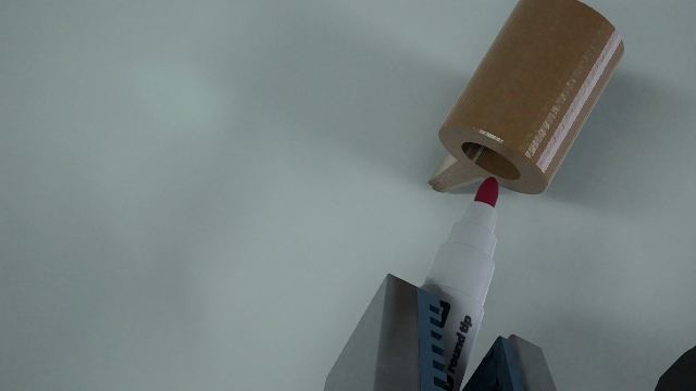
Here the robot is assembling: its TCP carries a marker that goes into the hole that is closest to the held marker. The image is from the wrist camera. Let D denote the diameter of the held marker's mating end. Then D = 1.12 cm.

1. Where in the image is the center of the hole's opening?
(490, 161)
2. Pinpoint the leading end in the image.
(493, 178)
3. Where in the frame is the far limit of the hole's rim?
(485, 170)
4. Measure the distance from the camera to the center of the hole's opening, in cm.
14.5 cm
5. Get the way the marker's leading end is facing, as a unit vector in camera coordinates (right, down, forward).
[0.37, -0.83, 0.43]
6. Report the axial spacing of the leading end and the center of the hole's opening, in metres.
0.0028 m
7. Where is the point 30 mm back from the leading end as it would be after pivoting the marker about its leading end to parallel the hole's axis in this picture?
(414, 310)
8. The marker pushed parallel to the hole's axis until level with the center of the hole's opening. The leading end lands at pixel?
(500, 166)
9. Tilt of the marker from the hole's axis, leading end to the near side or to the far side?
Far side
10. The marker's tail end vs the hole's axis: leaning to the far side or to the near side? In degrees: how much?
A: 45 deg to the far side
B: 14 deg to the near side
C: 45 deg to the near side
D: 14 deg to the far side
B
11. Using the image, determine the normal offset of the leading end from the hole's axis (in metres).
0.0021 m
